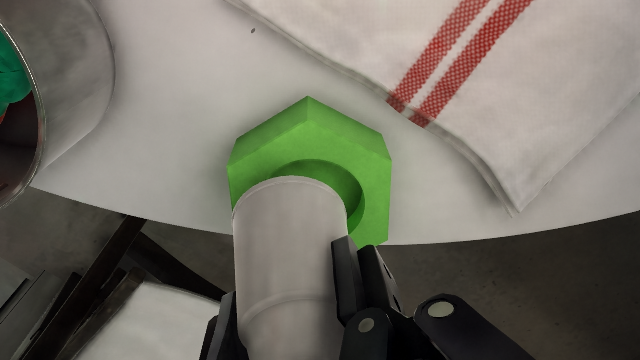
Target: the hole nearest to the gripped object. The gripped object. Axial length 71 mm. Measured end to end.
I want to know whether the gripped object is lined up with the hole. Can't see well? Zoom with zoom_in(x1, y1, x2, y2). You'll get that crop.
zoom_in(170, 40, 490, 360)
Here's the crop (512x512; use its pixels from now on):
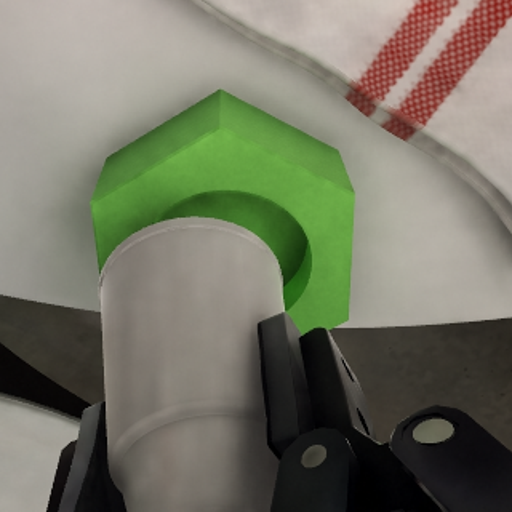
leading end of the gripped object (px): (191, 288)
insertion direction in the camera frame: [-0.02, -0.46, 0.89]
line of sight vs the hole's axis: 30°
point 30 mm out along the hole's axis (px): (225, 328)
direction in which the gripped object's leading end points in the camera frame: [-0.10, -0.56, 0.82]
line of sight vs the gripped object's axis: 39°
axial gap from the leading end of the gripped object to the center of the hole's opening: 18 mm
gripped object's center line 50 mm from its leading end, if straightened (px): (181, 427)
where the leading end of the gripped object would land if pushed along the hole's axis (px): (193, 253)

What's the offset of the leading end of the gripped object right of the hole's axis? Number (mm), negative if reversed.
-9

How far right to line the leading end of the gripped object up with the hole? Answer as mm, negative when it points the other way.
9

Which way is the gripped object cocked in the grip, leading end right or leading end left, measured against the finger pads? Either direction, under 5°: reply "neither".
neither

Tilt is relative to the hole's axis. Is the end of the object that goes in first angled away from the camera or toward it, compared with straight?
toward

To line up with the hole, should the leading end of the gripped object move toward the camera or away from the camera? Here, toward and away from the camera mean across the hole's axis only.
away

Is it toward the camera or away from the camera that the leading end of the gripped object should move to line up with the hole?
away

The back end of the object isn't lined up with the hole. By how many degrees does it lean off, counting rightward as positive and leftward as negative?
+5°

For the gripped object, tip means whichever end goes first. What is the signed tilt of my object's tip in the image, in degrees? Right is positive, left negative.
-5°
